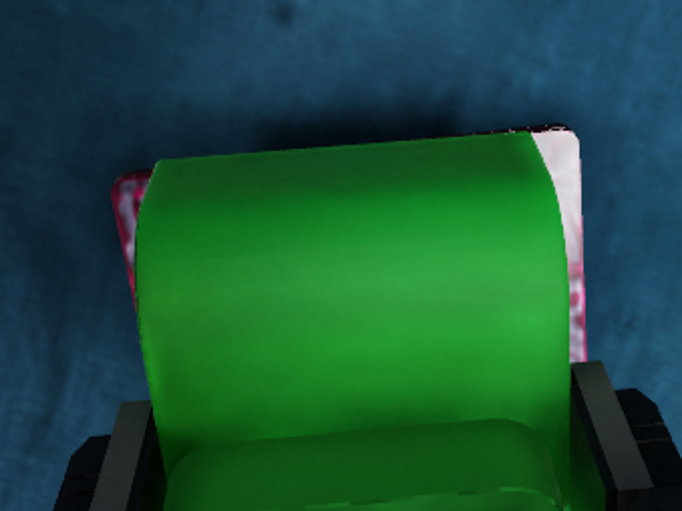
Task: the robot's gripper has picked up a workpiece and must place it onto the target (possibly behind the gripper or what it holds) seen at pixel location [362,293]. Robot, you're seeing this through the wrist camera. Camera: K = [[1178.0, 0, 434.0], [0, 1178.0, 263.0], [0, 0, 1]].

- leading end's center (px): (359, 306)
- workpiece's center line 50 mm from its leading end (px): (368, 470)
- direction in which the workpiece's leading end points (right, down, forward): [-0.08, -0.43, 0.90]

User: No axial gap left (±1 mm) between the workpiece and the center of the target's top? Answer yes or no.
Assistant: no
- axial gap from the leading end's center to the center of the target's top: 19.3 mm
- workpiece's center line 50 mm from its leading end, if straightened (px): (370, 465)
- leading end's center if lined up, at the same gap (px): (365, 339)
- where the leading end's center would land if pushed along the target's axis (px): (356, 262)

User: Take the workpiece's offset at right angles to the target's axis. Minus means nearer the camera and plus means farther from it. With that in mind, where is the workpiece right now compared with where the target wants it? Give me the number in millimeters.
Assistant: -6.7 mm

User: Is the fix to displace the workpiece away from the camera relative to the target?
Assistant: Yes

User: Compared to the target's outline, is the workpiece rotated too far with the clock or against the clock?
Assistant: with

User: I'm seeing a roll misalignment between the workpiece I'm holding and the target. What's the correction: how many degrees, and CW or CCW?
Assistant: 2° CCW

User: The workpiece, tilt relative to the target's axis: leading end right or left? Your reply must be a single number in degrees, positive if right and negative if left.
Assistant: 0

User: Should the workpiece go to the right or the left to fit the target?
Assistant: It should go to the right.

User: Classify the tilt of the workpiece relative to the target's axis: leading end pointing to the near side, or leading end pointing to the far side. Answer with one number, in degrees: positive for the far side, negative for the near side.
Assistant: -1
